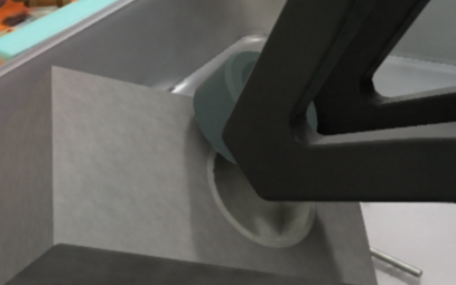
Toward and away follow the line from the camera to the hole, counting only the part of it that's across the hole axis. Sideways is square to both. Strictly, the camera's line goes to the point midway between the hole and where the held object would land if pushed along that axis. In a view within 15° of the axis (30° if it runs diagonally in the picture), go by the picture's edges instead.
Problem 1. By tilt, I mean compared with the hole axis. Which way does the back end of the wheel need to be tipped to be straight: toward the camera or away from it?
The back end needs to be tipped toward the camera.
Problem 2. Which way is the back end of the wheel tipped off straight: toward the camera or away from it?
The back end is tipped away from the camera.
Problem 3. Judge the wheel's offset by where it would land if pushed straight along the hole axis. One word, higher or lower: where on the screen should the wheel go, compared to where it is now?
lower
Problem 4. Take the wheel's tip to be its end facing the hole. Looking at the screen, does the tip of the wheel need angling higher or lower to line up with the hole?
Higher
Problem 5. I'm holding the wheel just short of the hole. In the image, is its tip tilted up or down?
Down
